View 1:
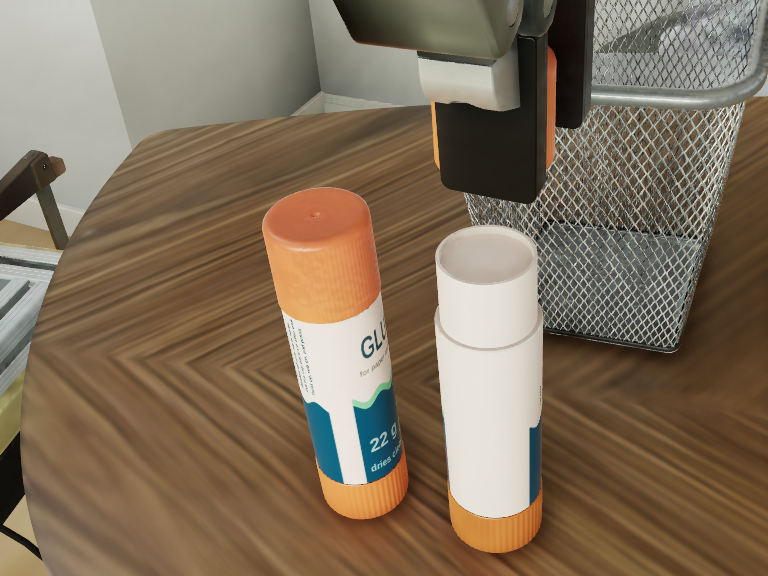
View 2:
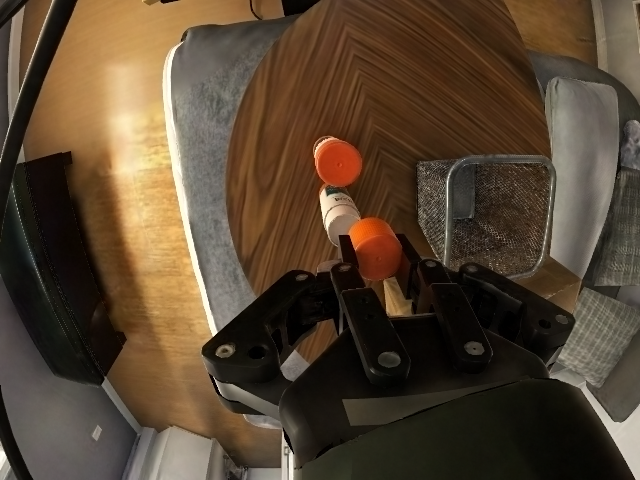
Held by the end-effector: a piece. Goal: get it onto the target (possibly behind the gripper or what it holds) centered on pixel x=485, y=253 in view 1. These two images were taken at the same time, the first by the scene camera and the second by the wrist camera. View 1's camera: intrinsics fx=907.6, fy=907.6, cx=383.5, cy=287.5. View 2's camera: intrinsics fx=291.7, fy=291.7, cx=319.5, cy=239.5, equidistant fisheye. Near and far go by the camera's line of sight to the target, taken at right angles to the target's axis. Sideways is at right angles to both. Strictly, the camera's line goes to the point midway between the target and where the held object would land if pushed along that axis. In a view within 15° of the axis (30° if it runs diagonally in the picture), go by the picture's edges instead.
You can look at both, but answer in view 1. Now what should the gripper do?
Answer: Move the piece 2.9 mm left and 11.8 mm to the near side. Then push it straight on.
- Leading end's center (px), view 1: (494, 154)
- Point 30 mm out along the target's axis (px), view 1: (480, 141)
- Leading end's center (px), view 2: (370, 239)
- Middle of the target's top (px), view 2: (345, 231)
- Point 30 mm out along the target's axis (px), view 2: (352, 250)
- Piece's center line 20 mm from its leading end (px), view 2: (376, 254)
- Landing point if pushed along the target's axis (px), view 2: (364, 227)
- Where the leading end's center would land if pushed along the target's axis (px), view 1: (496, 224)
